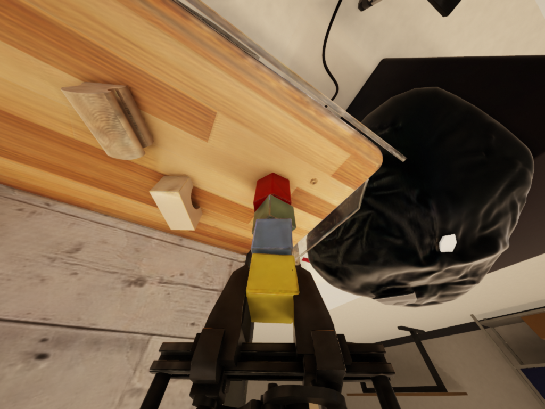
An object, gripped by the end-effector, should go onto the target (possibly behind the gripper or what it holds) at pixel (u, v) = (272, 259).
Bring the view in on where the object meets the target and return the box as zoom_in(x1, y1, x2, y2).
zoom_in(230, 230, 330, 330)
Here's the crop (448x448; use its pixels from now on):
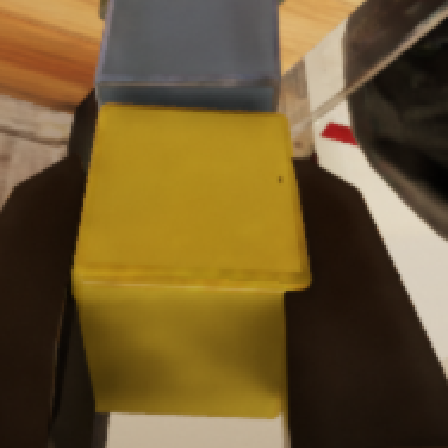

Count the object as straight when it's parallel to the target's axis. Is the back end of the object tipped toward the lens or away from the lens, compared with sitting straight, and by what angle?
Toward the lens, 14°

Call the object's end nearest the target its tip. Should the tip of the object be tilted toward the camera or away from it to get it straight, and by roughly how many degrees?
Toward the camera, 14°

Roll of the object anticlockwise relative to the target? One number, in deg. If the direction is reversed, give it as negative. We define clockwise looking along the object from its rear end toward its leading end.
-5

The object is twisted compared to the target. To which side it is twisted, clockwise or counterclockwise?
Clockwise

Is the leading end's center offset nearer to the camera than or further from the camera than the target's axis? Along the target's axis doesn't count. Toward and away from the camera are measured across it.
Further

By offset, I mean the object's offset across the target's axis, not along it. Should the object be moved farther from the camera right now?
No

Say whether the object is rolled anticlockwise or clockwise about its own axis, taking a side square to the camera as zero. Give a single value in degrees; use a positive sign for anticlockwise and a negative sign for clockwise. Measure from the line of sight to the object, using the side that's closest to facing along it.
-5

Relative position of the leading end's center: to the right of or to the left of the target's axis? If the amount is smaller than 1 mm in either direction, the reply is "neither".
neither

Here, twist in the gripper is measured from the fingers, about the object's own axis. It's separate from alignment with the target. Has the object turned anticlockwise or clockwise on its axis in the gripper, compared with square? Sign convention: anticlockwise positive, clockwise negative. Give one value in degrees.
-8
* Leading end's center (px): (187, 171)
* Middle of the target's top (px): (188, 133)
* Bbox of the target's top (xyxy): [91, 80, 283, 177]
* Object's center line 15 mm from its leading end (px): (187, 255)
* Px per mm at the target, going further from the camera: 3.2
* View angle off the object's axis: 48°
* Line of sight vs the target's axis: 60°
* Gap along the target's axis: 0.006 m
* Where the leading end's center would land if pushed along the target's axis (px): (187, 139)
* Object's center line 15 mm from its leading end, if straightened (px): (187, 268)
